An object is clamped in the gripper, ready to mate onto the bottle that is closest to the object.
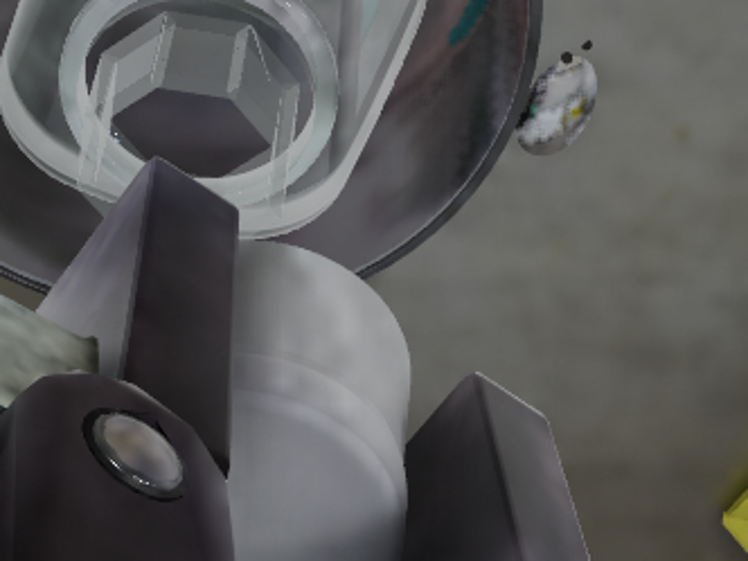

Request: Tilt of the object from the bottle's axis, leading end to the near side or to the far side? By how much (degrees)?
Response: 0.3° to the far side
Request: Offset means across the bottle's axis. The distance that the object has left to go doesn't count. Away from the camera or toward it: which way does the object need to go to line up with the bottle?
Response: toward
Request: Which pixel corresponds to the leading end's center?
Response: [255, 368]
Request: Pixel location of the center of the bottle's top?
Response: [183, 168]
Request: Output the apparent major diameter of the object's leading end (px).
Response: 312
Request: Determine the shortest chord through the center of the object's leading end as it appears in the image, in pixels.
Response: 249
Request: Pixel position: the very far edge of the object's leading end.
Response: [235, 486]
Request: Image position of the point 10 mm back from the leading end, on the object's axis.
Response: [242, 453]
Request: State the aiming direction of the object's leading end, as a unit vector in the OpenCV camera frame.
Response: [0.02, -0.54, 0.84]
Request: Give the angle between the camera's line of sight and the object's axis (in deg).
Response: 36.9
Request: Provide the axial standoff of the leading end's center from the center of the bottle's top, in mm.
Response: 20.4
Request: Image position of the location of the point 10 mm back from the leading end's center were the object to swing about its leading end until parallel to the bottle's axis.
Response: [245, 454]
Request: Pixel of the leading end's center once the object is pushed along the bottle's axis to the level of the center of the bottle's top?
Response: [272, 220]
